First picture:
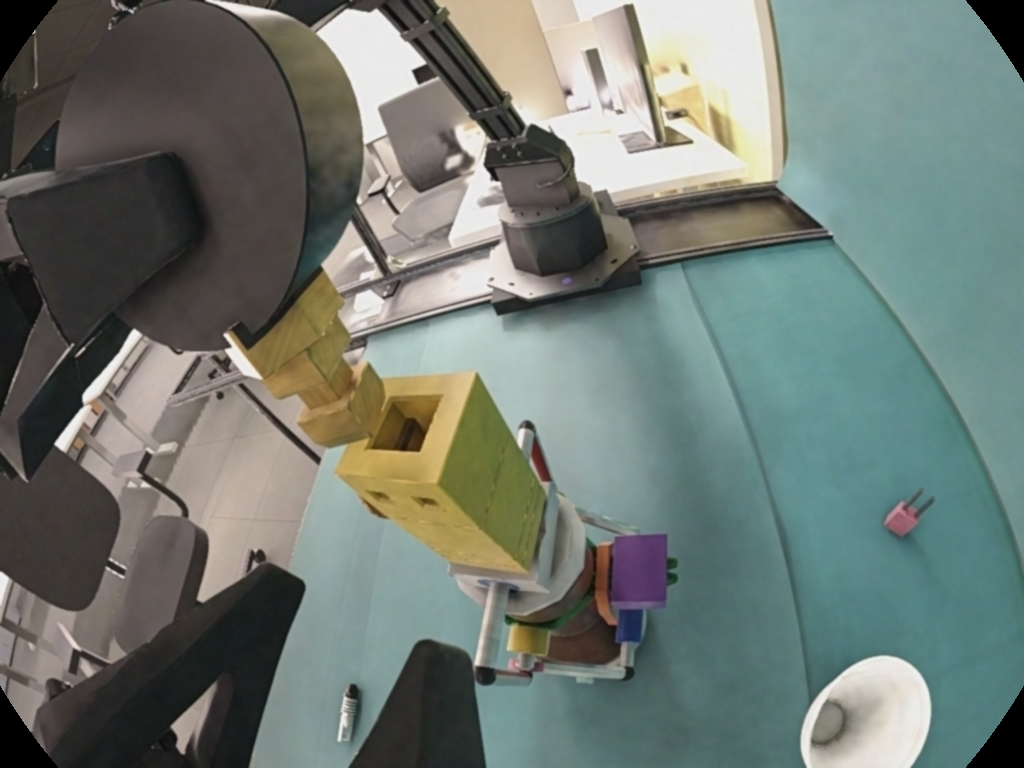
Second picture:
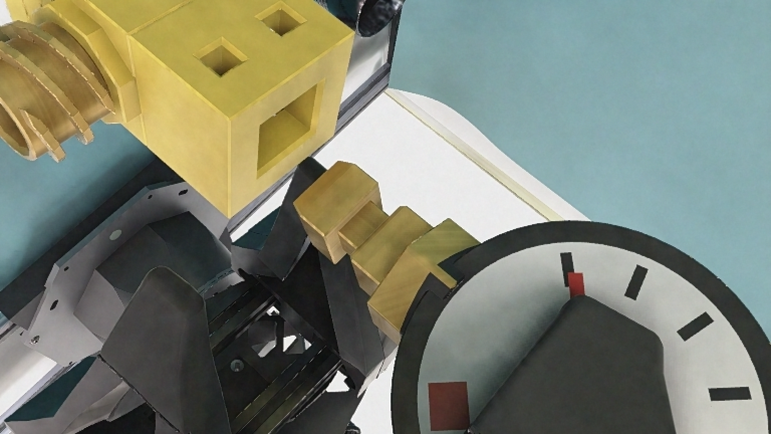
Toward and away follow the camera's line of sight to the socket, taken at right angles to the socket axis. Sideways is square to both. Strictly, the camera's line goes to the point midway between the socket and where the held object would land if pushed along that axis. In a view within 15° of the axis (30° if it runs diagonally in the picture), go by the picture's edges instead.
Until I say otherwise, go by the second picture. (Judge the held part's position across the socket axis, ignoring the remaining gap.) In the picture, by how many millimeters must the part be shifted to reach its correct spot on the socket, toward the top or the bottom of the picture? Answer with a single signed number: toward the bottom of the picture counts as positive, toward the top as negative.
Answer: -4.9 mm
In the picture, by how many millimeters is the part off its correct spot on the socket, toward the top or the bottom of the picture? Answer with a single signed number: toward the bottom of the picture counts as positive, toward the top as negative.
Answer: +4.9 mm
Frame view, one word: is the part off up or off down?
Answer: down
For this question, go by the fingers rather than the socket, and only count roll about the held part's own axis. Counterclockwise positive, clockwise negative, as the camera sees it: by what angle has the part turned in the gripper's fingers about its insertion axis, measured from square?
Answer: 8°
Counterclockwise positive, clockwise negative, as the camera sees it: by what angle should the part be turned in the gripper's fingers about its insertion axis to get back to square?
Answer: -8°
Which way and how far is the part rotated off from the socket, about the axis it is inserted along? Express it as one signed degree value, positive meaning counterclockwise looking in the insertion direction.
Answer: +15°
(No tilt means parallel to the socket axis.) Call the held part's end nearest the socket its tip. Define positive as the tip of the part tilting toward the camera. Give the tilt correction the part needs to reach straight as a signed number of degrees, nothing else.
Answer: 7
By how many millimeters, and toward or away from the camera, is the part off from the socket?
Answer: 5.1 mm away from the camera.
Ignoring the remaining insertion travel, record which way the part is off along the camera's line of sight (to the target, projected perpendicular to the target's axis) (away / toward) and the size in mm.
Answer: Away, 5.1 mm
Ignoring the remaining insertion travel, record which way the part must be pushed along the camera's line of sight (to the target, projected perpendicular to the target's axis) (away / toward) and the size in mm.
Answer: Toward, 5.1 mm
